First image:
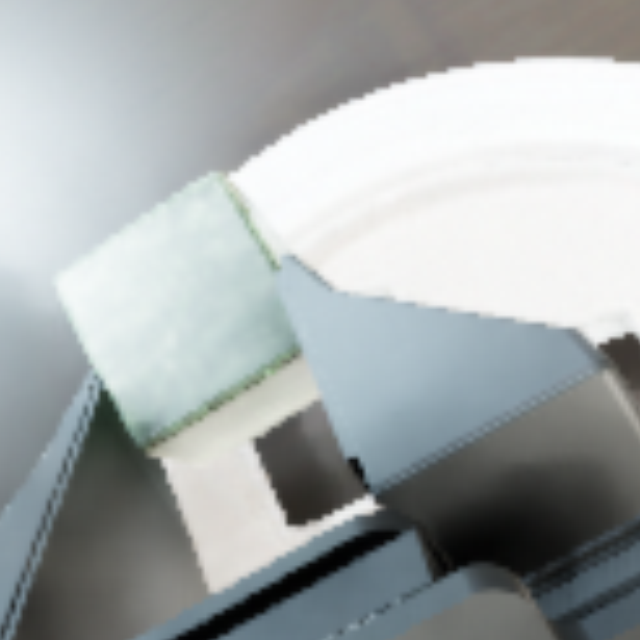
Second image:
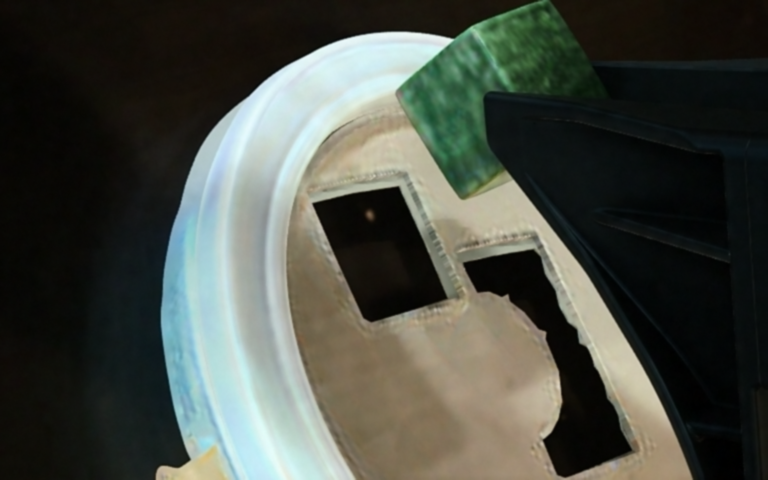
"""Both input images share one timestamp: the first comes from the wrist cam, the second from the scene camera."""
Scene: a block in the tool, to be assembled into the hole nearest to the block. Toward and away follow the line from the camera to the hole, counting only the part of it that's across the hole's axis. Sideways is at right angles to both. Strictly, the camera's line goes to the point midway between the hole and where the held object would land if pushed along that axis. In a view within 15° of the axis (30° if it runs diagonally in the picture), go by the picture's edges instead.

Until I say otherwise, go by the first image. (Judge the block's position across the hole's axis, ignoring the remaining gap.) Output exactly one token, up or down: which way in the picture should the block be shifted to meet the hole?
down

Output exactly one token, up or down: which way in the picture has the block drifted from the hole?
up

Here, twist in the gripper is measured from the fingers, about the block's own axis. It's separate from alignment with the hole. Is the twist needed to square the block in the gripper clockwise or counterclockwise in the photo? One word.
clockwise

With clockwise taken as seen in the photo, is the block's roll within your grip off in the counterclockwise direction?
Yes

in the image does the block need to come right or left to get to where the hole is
right

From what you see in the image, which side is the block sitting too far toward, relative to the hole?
The left

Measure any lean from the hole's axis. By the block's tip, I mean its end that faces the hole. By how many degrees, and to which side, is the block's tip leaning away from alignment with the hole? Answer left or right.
3.6 degrees, right

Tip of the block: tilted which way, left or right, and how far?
3.6° to the right

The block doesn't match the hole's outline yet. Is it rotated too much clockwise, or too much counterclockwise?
It's rotated too much counterclockwise.

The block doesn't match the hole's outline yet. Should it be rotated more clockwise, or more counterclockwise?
It should be rotated more clockwise.
